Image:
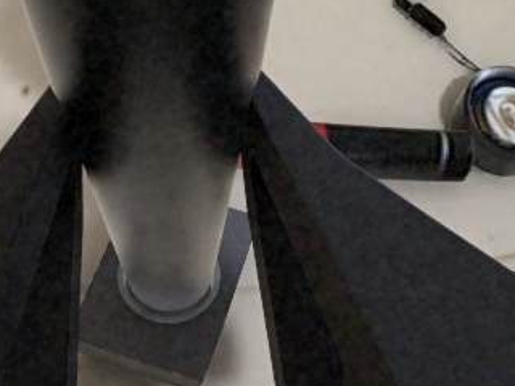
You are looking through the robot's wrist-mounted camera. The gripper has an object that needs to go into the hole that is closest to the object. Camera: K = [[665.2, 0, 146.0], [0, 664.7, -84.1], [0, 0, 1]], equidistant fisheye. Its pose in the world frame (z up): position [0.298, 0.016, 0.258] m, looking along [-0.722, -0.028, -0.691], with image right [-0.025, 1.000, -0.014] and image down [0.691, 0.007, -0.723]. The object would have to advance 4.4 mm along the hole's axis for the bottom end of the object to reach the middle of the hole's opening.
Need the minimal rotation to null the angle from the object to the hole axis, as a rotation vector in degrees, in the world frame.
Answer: [-2, -4, 0]
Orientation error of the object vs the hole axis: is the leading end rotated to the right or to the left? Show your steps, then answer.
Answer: Leading end at [169, 270]
50 mm back along its center line: [166, 231]
If it were straight, that would be at [172, 218]
The difference has a component of 5.4 px to the left
At about 3.95 px/mm, that's 5.4 / 3.95 = 1.4 mm
Its upper end leans asin(1.4 / 50) = 2° that way, so its leading end points to the right
=> right
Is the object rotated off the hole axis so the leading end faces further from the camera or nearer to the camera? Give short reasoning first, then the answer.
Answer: If it were straight, the object would be seen about 16° from end-on
It's seen about 12° from end-on
Its upper end leans 16 - 12 = 4° nearer to the camera, so its leading end points further from the camera
=> further
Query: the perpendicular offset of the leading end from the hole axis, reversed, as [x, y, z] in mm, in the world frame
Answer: [0.3, -0.2, 0.0]
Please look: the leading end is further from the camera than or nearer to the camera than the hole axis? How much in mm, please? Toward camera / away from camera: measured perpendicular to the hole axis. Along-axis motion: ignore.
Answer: further, 0.3 mm
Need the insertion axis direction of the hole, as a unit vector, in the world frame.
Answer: [0.00, 0.00, -1.00]
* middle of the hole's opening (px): [168, 274]
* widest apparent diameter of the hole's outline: 91 px
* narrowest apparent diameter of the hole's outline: 83 px
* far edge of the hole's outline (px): [171, 233]
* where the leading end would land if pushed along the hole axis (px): [169, 273]
